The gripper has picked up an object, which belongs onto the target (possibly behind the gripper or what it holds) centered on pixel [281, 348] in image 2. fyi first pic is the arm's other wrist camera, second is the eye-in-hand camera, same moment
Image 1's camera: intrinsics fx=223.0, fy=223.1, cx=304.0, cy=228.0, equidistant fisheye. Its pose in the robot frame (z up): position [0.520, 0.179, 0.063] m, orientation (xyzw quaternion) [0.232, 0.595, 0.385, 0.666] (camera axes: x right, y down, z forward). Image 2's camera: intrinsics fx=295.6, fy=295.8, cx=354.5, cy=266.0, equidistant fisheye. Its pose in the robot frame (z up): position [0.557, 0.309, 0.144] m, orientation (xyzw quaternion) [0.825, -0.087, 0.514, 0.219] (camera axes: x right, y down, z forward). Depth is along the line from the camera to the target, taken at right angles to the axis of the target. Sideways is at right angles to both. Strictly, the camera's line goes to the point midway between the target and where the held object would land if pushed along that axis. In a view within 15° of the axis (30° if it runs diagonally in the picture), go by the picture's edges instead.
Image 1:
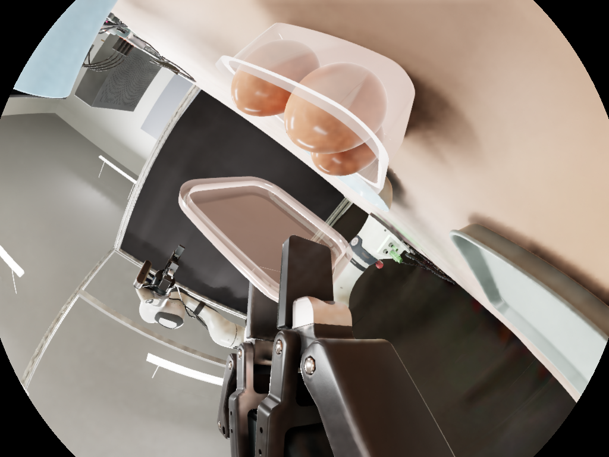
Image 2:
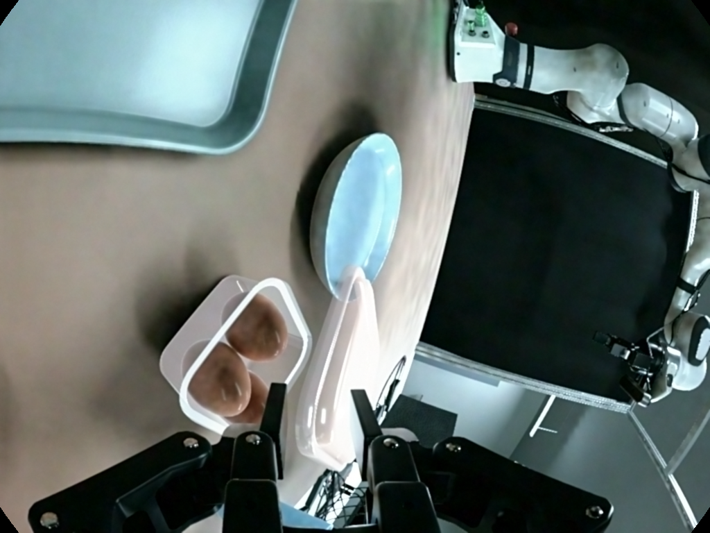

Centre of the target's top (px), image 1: [320, 169]
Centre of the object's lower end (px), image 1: [277, 220]
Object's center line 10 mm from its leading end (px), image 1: [270, 232]
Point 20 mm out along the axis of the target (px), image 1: [299, 195]
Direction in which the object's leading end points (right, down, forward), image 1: [0.50, -0.76, -0.41]
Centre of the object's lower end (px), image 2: [342, 377]
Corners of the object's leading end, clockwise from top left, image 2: [350, 246], [367, 346], [336, 473], [284, 443]
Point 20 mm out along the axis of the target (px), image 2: [308, 361]
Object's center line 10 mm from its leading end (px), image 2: [359, 380]
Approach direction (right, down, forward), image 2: [-0.89, -0.27, 0.38]
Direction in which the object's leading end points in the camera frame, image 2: [-0.97, -0.07, 0.24]
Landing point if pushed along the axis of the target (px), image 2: [283, 349]
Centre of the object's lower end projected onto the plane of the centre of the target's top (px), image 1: [317, 167]

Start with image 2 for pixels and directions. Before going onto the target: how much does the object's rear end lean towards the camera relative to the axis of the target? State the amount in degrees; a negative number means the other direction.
-3

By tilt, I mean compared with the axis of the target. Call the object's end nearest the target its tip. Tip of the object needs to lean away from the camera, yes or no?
Yes

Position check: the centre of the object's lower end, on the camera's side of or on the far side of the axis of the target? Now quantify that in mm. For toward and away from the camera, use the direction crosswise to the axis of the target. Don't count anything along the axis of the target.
2 mm to the far side

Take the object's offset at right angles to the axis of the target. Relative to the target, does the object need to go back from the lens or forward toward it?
Forward toward the lens, 2 mm.

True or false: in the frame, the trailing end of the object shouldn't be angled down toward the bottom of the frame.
False

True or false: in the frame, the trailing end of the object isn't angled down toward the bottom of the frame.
True

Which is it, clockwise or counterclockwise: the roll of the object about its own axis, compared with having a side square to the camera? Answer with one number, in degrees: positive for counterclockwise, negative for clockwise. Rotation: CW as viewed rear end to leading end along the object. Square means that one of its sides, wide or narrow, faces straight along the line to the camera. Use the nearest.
-22

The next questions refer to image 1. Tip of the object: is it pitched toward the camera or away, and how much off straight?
Toward, 13°

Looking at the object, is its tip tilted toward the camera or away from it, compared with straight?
toward
